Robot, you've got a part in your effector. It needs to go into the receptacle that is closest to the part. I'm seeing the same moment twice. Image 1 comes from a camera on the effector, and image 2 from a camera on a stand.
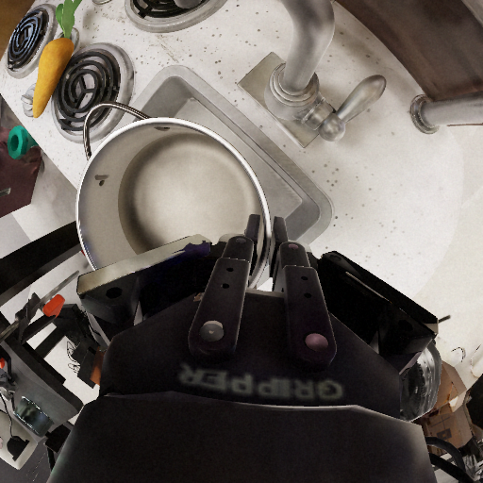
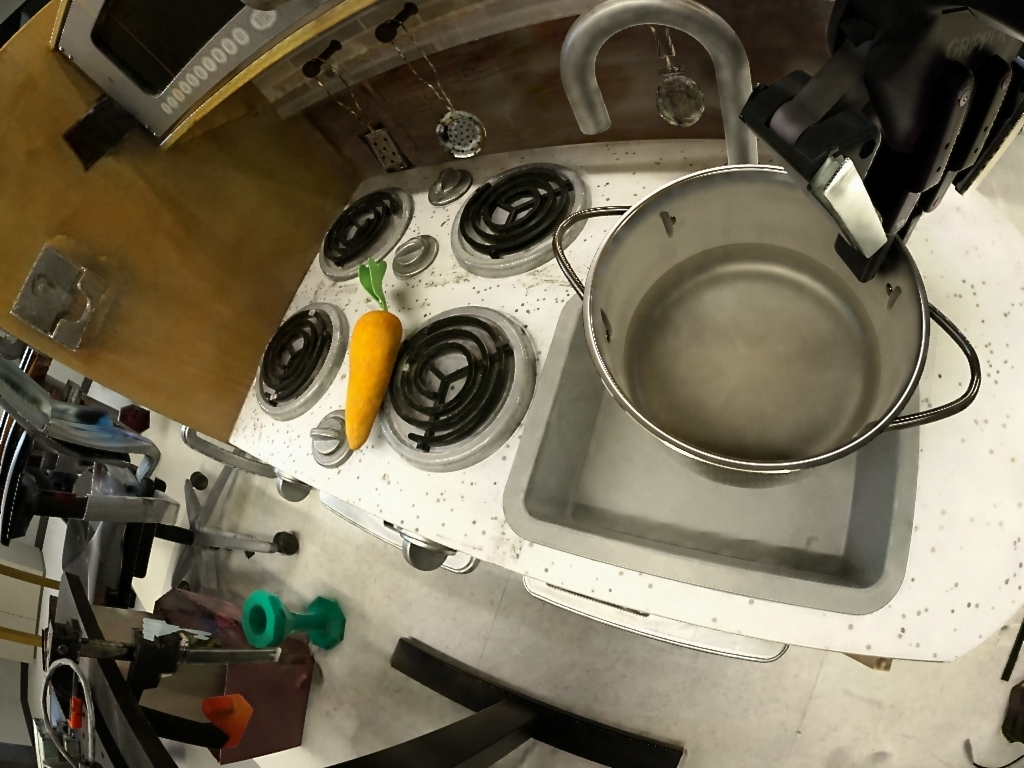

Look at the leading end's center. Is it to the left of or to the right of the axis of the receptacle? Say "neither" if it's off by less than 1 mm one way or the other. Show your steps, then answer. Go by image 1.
Leading end at (190, 207), receptacle at (198, 191)
Gap along the axis ≈ 70.1 mm
Pushed straight in, it lands at (210, 192)
Its miss has a component of 12.2 px right
Scale that way ≈ 0.9 px/mm
Offset = 12.2 / 0.9 = 13.6 mm
Answer: right
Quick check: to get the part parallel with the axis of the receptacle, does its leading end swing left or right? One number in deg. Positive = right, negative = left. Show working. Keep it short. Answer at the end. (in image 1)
Leading end at (190, 207)
50 mm back along its center line: (164, 225)
If it were straight, that would be at (165, 226)
The difference has a component of 0.5 px left
At about 1.46 px/mm, that's 0.5 / 1.46 = 0.3 mm
Its back end leans asin(0.3 / 50) = 0° that way
Answer: 0
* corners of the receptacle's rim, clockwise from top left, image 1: (172, 71), (325, 214), (226, 300), (96, 179)
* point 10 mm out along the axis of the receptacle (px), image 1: (195, 193)
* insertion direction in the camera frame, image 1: [0.12, -0.35, 0.93]
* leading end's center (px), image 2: (751, 363)
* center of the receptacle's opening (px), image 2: (724, 426)
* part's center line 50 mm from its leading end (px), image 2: (756, 302)
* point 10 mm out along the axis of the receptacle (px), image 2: (724, 420)
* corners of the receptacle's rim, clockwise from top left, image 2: (583, 299), (898, 334), (881, 592), (517, 513)
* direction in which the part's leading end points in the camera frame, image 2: [0.41, 0.41, 0.82]
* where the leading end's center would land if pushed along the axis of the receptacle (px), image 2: (743, 416)
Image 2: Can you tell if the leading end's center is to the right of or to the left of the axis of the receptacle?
right
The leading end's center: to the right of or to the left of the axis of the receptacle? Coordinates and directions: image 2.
right
